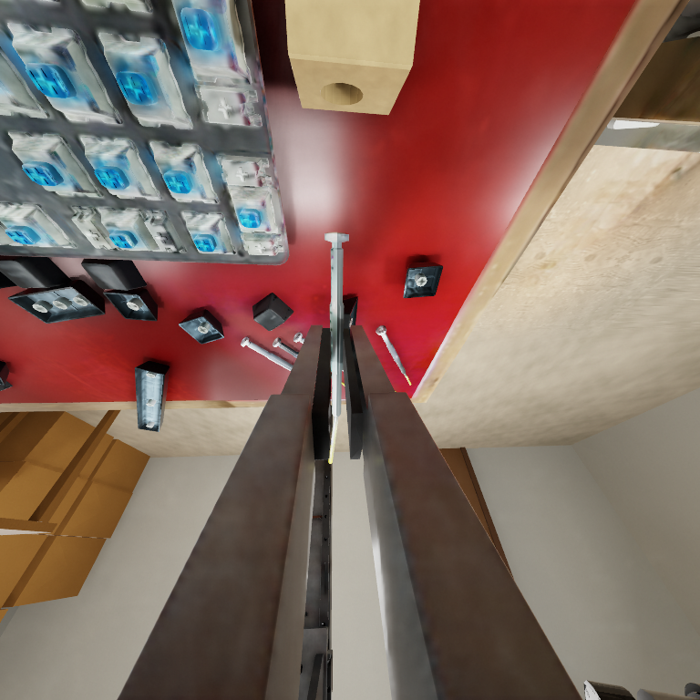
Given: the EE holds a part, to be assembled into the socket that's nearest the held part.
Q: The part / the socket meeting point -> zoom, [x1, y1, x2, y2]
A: [110, 0, 520, 410]
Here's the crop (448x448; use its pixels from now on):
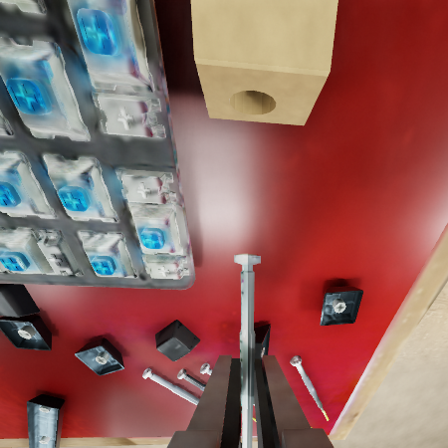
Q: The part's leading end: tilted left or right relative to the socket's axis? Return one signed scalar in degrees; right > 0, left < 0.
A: 0
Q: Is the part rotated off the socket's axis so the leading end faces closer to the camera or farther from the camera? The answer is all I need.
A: Farther
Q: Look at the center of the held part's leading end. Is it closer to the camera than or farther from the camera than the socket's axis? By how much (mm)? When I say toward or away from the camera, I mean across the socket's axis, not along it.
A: Closer, 9 mm
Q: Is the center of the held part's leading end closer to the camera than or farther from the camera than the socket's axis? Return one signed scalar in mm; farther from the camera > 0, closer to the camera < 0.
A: -9
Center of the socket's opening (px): (252, 103)
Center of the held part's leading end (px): (247, 253)
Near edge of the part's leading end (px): (247, 253)
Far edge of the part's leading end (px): (247, 254)
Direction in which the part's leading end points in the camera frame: [0.04, -0.90, -0.42]
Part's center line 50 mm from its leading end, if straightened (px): (246, 410)
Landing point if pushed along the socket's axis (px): (249, 80)
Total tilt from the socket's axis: 3°
